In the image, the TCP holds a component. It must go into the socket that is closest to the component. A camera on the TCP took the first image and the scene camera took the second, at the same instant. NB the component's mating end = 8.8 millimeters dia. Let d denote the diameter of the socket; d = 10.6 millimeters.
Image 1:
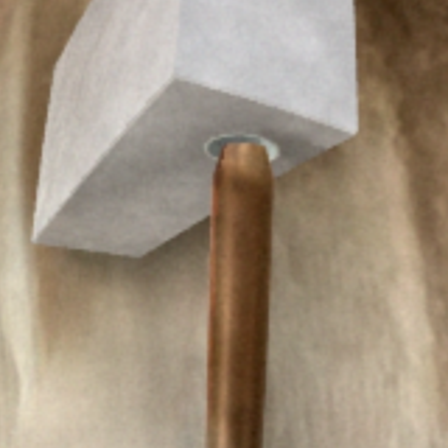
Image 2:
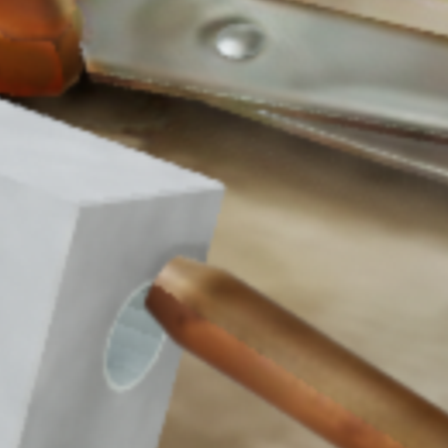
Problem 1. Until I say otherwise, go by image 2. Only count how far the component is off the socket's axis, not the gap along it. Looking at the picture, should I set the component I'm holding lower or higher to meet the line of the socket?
lower
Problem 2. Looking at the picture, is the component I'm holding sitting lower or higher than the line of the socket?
higher
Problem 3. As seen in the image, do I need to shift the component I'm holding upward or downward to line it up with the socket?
downward
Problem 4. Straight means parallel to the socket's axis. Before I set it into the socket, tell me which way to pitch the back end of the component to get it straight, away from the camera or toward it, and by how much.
Toward the camera by 12°
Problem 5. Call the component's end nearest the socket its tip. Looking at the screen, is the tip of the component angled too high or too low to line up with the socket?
Too high
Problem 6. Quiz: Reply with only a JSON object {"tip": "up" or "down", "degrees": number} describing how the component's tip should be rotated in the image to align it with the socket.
{"tip": "down", "degrees": 11}
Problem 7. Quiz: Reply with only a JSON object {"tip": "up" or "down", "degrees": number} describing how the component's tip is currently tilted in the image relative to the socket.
{"tip": "up", "degrees": 11}
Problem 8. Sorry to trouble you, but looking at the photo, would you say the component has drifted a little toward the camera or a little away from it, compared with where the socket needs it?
toward
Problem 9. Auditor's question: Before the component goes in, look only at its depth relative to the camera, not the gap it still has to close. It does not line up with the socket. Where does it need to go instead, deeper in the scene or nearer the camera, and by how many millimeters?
Deeper in the scene, 5.2 mm
